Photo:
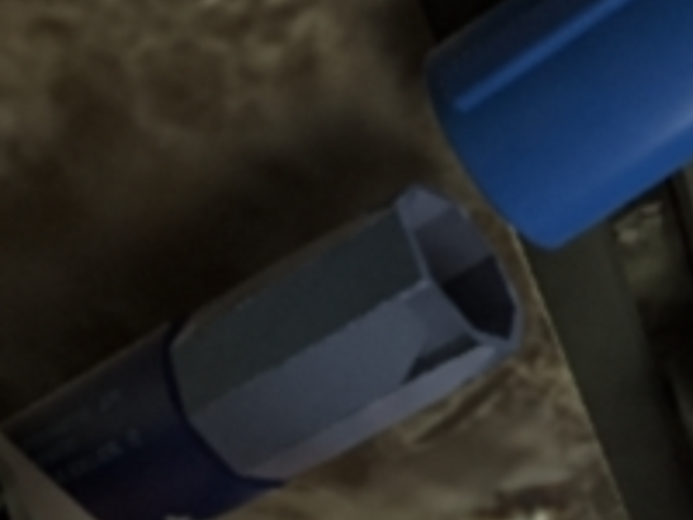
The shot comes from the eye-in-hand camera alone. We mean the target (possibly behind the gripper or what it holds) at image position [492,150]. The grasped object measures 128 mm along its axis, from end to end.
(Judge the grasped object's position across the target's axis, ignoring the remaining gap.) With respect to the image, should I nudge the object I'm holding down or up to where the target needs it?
up
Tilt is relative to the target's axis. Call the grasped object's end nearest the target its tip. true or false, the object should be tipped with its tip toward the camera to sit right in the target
false
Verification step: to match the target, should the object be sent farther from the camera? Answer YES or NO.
YES
